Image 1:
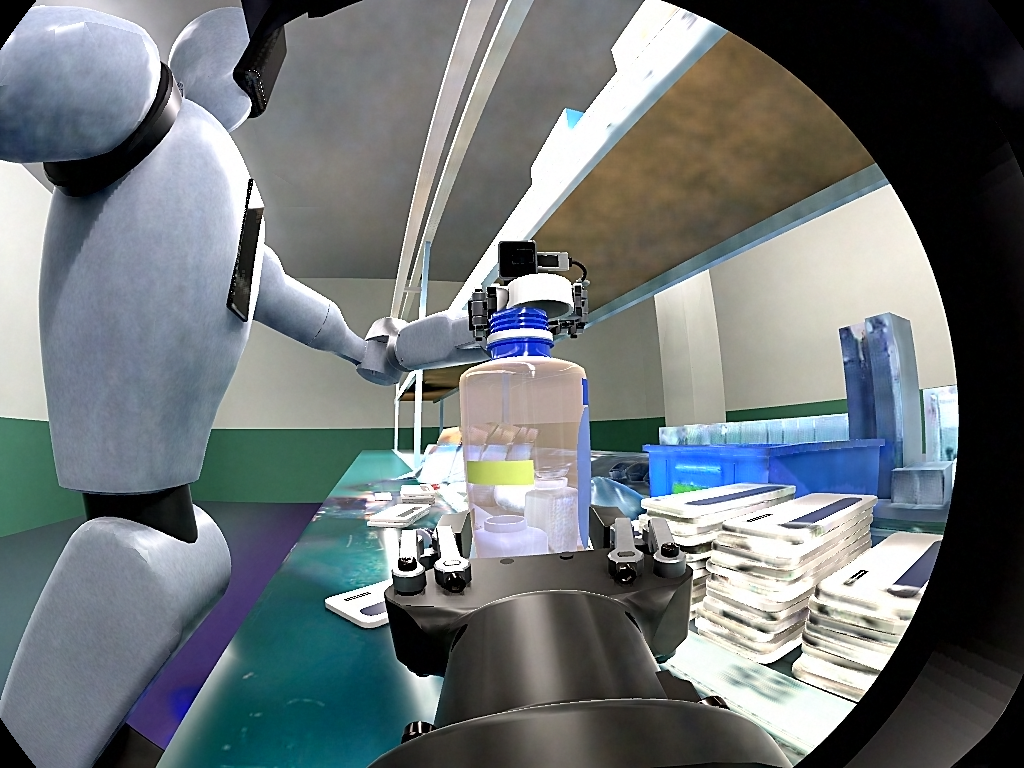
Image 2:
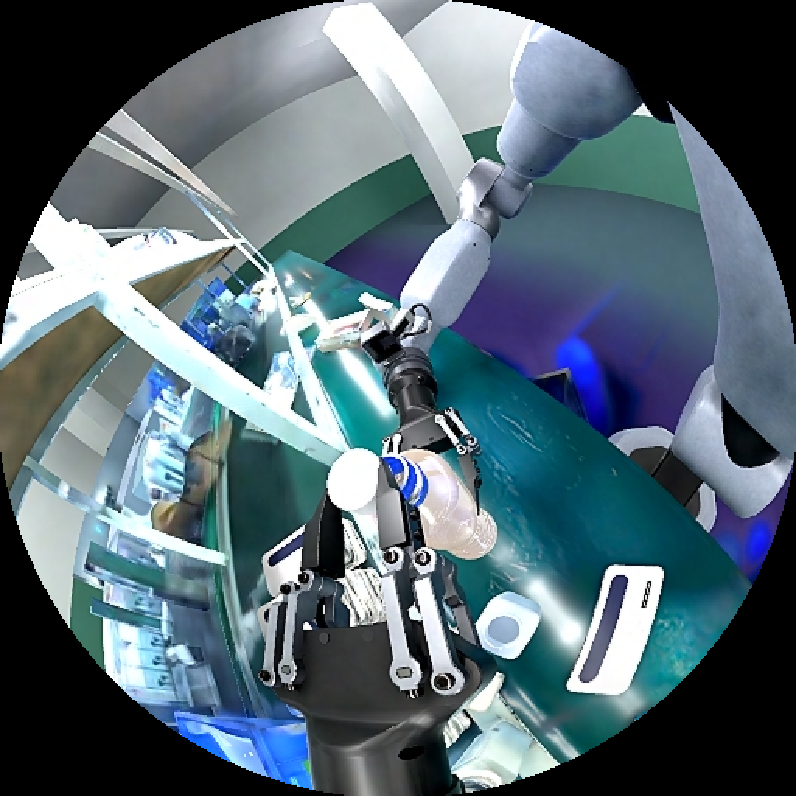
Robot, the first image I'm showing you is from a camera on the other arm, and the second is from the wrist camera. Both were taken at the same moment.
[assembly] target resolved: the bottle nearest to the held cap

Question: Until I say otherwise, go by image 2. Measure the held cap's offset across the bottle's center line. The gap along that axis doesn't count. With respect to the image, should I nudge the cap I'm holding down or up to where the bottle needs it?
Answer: up
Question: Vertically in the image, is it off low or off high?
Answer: Low
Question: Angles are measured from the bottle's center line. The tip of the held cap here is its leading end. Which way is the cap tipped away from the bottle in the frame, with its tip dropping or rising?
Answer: rising
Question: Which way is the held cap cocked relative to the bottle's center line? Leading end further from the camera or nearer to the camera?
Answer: Further
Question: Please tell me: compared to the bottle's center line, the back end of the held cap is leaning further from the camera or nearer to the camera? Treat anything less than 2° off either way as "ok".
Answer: Nearer
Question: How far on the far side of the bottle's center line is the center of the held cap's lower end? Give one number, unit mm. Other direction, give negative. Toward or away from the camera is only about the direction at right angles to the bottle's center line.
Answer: 6.2
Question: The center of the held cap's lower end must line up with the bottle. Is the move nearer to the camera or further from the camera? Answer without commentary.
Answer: Nearer
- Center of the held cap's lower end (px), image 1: (540, 312)
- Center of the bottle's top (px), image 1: (518, 315)
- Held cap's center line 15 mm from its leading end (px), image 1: (538, 287)
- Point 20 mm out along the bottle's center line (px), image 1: (517, 280)
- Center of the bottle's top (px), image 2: (385, 476)
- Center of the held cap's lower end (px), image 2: (366, 485)
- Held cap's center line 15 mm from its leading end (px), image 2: (351, 478)
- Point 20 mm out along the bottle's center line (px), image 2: (366, 462)
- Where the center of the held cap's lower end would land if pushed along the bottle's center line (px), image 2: (368, 486)
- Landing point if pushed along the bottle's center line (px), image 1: (540, 315)
